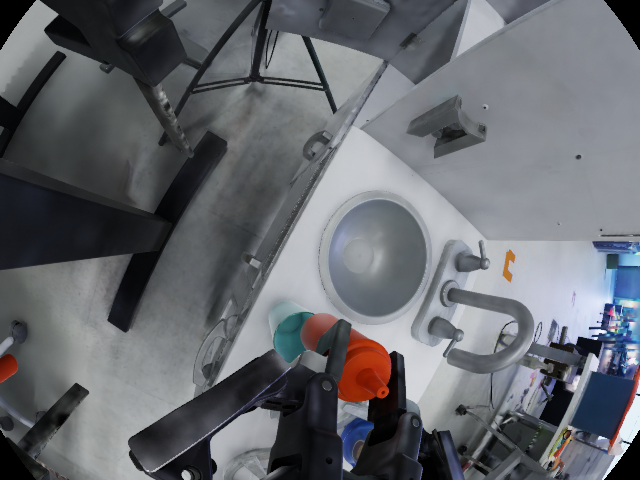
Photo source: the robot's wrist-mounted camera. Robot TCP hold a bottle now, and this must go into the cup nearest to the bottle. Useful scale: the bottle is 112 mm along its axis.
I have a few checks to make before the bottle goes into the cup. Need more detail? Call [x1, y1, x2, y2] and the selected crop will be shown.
[250, 260, 450, 460]
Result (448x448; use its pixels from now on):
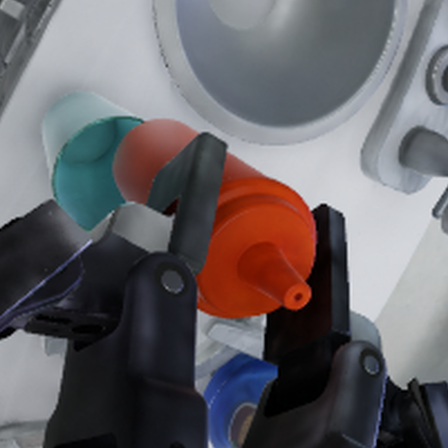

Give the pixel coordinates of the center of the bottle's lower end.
x=160, y=164

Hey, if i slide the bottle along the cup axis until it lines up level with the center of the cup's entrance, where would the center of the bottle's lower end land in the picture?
x=153, y=157

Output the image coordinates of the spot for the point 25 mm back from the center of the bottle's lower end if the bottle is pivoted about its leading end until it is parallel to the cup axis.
x=186, y=189

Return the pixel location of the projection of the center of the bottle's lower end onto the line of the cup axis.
x=123, y=186

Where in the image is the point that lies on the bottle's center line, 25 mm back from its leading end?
x=177, y=182

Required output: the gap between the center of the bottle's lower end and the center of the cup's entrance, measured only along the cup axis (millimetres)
7.9 mm

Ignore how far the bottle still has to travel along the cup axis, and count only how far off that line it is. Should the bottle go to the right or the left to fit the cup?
It should go to the left.

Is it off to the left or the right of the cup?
right

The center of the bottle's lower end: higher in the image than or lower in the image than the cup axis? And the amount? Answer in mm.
higher, 6.7 mm

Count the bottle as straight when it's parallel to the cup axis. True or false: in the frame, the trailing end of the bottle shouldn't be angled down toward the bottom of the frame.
False

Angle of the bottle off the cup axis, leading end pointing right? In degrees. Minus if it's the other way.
6

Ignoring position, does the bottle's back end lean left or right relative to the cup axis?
left

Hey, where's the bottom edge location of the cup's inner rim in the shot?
x=118, y=233

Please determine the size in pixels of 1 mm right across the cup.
2.6

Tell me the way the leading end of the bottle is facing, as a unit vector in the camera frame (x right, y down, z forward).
[-0.22, 0.11, 0.97]
